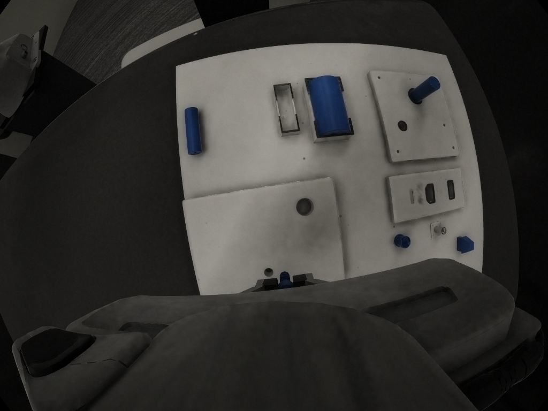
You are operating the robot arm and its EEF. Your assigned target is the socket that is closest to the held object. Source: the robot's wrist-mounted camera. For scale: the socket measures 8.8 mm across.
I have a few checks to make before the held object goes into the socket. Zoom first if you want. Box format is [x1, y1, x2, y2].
[230, 240, 330, 340]
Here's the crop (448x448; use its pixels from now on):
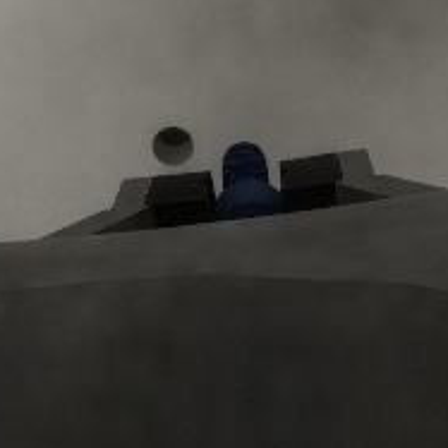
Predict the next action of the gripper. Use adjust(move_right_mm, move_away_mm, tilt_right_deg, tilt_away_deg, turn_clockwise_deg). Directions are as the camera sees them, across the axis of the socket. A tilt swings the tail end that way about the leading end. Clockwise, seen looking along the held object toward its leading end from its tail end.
adjust(-14.2, 7.9, 0, -6, 0)
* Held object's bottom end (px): (244, 161)
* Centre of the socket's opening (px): (172, 146)
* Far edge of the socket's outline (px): (173, 165)
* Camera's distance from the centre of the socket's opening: 22.9 cm
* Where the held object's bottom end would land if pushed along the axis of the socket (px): (237, 110)
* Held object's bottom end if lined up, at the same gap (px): (168, 202)
